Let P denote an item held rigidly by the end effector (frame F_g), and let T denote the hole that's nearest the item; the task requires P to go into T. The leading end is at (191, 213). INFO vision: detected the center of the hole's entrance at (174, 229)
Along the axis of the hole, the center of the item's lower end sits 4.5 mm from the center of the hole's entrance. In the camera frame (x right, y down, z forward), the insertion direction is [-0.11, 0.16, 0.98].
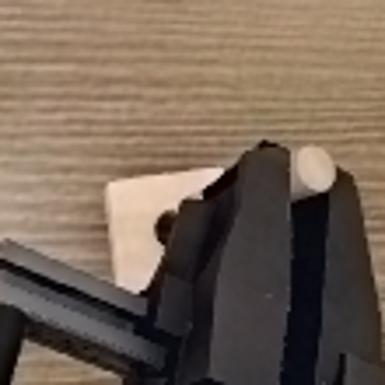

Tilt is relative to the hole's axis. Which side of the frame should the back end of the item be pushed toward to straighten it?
Left
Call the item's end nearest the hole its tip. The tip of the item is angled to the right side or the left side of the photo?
It is angled to the left side.
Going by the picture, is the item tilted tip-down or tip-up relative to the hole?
tip-down
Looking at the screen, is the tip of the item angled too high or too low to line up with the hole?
Too low
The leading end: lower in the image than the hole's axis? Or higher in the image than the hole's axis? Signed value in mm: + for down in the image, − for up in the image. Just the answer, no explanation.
-3.5
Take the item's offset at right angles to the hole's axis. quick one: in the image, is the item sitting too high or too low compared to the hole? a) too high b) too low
a
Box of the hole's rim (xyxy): [154, 209, 194, 249]
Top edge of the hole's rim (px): (174, 208)
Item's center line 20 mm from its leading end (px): (234, 197)
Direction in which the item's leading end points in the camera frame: [-0.42, 0.25, 0.87]
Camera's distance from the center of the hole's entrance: 19.0 cm
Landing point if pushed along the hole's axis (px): (188, 215)
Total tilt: 20 degrees
